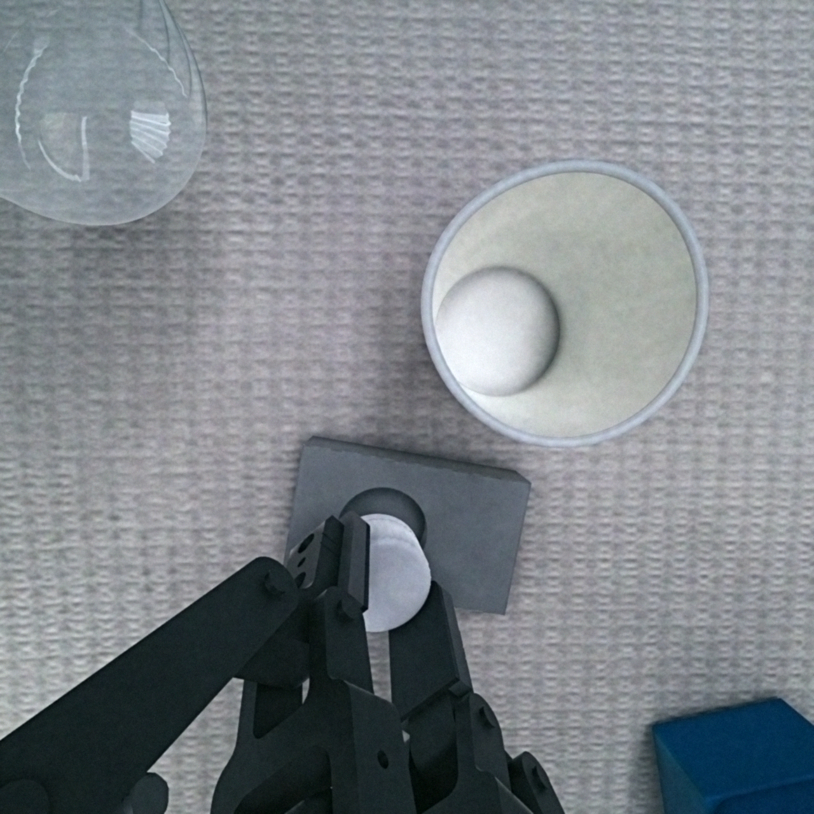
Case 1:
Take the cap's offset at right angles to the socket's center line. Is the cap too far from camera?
Yes
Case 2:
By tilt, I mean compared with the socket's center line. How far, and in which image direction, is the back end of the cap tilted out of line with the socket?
11° to the right
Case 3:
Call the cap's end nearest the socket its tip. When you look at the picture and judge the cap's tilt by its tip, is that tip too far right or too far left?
The tip is too far left.
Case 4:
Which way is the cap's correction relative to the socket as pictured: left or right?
Right
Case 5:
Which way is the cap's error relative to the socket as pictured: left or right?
Left
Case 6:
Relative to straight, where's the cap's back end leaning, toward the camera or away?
It's leaning away from the camera.
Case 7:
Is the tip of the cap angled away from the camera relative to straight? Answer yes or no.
no
